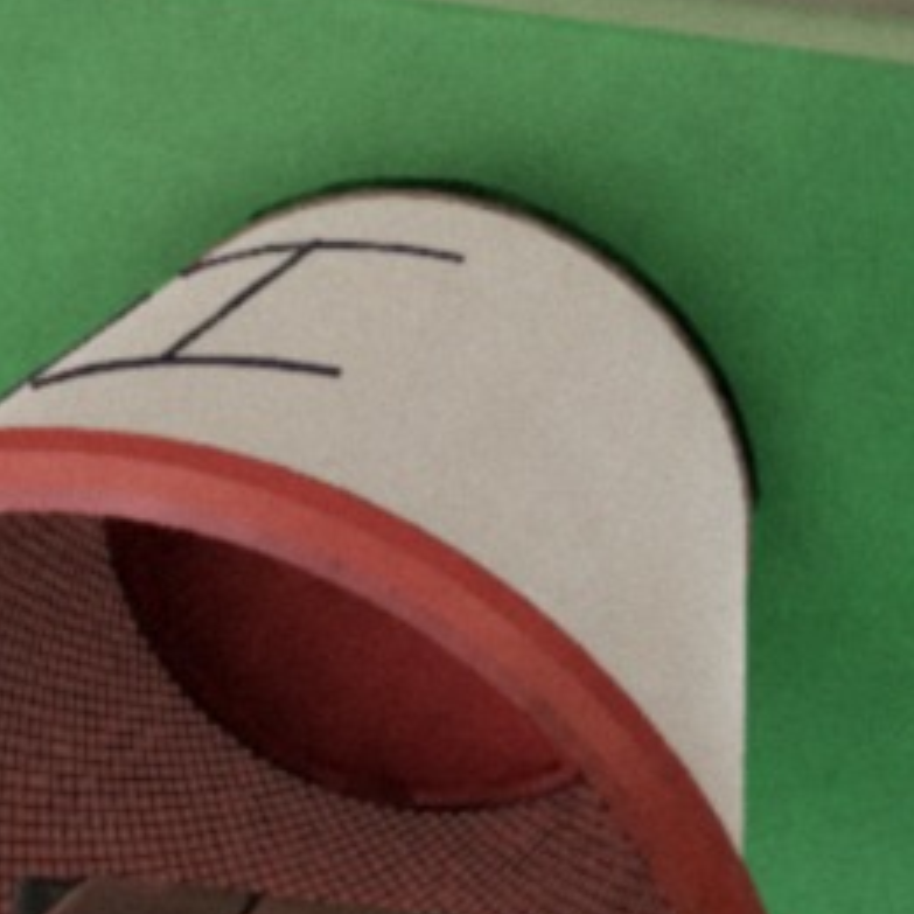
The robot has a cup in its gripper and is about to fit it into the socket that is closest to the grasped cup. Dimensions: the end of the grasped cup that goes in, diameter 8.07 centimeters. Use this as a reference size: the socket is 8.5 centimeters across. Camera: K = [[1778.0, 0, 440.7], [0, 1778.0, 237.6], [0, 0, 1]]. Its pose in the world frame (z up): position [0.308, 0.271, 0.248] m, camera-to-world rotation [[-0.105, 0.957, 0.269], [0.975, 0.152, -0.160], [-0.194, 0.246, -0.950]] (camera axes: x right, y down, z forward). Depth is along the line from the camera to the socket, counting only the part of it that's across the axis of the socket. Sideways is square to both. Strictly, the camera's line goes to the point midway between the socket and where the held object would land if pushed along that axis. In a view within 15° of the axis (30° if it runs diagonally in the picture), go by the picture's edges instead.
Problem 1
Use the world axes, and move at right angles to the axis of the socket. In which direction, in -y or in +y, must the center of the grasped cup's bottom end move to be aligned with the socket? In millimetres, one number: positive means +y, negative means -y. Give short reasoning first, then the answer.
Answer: Move right ≈ 0.2 mm, along [0.34, 0.94, 0.00]
Move away from the camera ≈ 4.1 mm, along [0.94, -0.34, 0.00]
y: 0.2 × 0.94 + 4.1 × -0.34 = -1.2 mm
=> -1.2

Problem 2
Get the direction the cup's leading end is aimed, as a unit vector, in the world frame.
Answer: [0.00, 0.00, -1.00]

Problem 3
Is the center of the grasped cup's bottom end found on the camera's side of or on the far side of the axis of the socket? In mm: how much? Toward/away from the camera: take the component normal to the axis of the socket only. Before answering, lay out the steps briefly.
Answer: Leading end at (415, 510), socket at (419, 504)
Gap along the axis ≈ 10.5 mm
Pushed straight in, it lands at (432, 477)
Its miss has a component of 29.7 px towards the camera
Scale that way ≈ 7.23 px/mm
Offset = 29.7 / 7.23 = 4.1 mm
=> 4.1 mm to the camera's side

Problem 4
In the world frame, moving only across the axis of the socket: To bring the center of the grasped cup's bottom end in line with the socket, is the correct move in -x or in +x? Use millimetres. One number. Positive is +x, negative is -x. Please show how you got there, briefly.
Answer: Move right ≈ 0.2 mm, along [0.34, 0.94, 0.00]
Move away from the camera ≈ 4.1 mm, along [0.94, -0.34, 0.00]
x: 0.2 × 0.34 + 4.1 × 0.94 = 3.9 mm
=> 3.9

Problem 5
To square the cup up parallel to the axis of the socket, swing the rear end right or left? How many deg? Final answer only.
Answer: 0 degrees

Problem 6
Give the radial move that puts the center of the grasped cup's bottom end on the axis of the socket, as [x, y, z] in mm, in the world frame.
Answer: [3.9, -1.2, 0.0]

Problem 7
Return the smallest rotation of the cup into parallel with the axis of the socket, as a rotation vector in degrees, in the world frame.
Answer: [0, 0, 0]
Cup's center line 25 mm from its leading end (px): (366, 603)
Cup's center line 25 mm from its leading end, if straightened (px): (366, 602)
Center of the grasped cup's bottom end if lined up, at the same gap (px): (401, 538)
